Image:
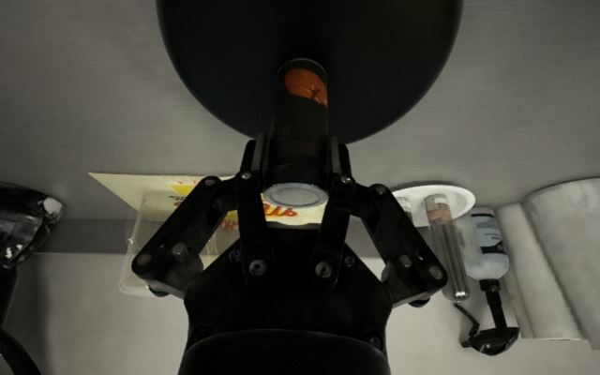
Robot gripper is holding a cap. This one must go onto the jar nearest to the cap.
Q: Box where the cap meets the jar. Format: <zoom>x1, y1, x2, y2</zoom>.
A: <zoom>220, 120, 350, 250</zoom>
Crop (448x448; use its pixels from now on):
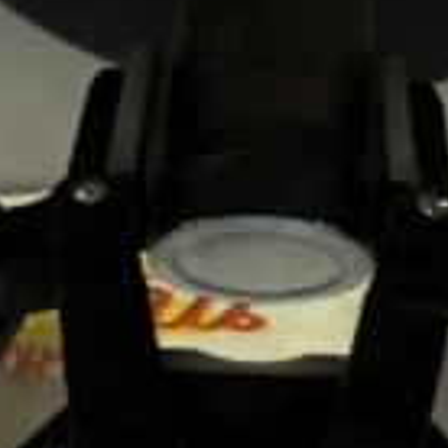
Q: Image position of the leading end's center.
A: [262, 202]
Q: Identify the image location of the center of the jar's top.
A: [267, 177]
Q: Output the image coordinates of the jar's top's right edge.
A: [374, 182]
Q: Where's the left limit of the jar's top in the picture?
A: [159, 173]
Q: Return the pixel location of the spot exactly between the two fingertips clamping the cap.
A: [267, 76]
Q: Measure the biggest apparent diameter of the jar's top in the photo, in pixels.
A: 212
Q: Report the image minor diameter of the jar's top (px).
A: 113
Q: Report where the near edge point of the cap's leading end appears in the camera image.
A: [264, 150]
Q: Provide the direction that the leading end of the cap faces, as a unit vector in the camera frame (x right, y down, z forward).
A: [0.02, -0.92, 0.40]
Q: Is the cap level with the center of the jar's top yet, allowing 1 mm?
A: no
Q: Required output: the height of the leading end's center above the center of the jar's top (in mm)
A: 6.9
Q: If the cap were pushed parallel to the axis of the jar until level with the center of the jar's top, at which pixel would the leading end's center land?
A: [263, 171]
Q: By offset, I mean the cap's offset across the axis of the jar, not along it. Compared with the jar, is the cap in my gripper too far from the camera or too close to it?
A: It's too close to the camera.
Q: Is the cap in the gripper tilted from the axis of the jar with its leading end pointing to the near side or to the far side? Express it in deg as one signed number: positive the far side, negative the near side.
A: -5.8
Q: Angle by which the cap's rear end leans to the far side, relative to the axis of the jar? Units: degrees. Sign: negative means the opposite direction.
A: 5.8
